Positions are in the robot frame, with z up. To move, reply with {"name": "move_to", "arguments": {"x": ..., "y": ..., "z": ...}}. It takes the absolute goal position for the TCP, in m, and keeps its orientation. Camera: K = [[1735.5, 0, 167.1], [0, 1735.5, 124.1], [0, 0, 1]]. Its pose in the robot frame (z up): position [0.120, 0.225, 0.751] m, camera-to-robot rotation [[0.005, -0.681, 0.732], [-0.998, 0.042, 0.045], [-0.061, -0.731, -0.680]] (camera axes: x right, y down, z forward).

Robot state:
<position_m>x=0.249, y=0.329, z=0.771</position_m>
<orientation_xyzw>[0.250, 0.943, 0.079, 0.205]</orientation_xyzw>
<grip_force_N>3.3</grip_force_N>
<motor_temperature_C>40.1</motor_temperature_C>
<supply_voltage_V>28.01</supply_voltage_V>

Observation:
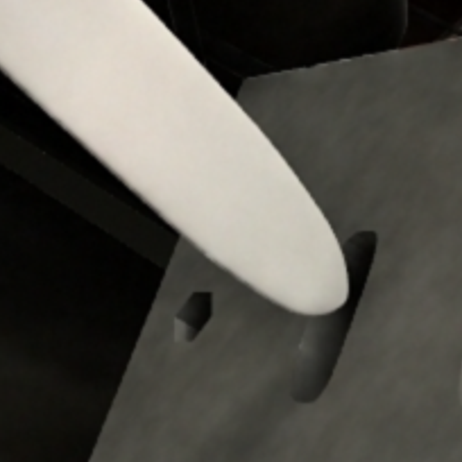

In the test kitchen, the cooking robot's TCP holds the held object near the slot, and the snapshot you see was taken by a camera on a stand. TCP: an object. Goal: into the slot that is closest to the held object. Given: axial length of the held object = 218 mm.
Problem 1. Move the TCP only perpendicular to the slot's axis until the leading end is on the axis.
{"name": "move_to", "arguments": {"x": 0.251, "y": 0.332, "z": 0.769}}
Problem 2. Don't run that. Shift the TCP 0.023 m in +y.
{"name": "move_to", "arguments": {"x": 0.249, "y": 0.352, "z": 0.771}}
